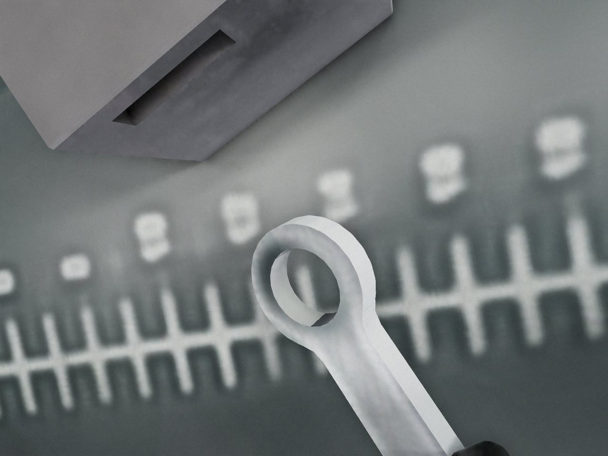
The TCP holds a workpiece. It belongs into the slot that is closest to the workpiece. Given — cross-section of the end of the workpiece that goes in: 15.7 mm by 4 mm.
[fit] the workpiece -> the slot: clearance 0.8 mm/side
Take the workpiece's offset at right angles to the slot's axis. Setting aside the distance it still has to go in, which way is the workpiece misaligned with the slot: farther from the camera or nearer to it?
Farther
